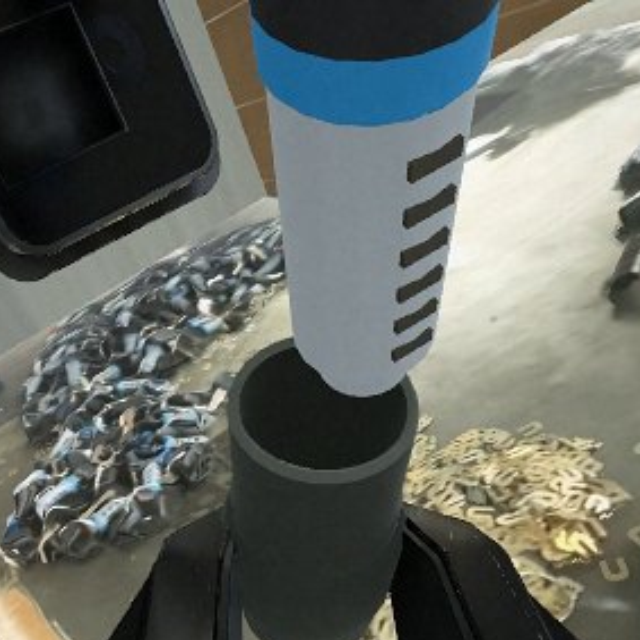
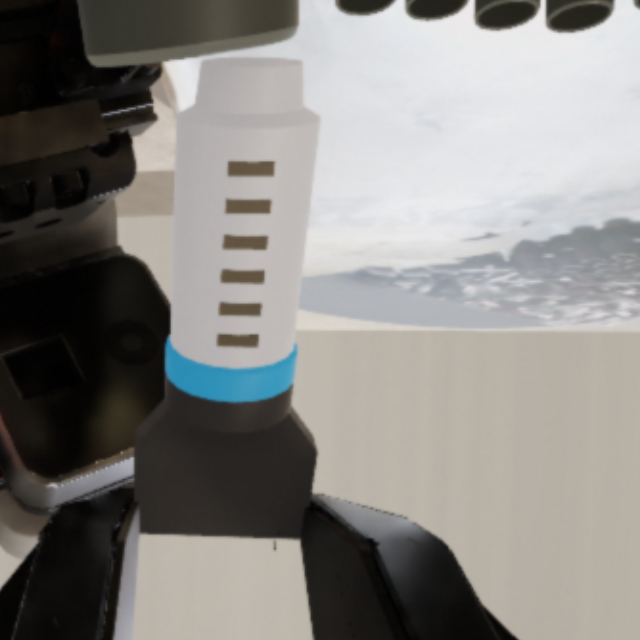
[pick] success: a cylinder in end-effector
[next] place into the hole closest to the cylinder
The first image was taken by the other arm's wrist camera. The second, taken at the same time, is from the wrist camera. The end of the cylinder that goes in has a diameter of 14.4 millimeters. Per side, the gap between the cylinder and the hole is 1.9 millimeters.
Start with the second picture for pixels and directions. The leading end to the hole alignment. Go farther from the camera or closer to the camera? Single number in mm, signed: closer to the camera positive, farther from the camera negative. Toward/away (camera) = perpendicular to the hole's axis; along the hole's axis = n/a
-0.8

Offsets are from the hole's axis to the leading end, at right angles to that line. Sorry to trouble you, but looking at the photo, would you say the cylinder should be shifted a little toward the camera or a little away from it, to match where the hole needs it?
away
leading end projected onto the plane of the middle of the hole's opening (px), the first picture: (360, 371)
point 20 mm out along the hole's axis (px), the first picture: (338, 227)
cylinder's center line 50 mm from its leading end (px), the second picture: (221, 479)
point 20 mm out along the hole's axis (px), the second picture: (207, 246)
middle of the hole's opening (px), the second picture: (190, 49)
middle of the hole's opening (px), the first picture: (323, 398)
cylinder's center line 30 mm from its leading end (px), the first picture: (371, 56)

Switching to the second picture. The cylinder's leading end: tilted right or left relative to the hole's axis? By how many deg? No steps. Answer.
right, 8 degrees

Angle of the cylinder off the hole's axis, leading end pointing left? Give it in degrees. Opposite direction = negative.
-8
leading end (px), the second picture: (251, 61)

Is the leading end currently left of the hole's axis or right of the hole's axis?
right
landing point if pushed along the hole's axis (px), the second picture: (250, 41)
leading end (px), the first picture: (362, 359)
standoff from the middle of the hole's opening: 1.8 mm

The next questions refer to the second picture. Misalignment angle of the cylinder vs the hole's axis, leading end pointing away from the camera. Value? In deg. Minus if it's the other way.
-1

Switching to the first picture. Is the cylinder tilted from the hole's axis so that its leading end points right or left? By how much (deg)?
right, 5 degrees

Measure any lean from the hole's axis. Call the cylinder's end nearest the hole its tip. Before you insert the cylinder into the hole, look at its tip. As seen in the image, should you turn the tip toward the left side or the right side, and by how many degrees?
The left side, 5 degrees

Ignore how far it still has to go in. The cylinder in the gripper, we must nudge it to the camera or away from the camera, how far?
To the camera, 4.6 mm.

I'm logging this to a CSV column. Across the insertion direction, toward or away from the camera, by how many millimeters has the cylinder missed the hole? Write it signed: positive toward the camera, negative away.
-4.6
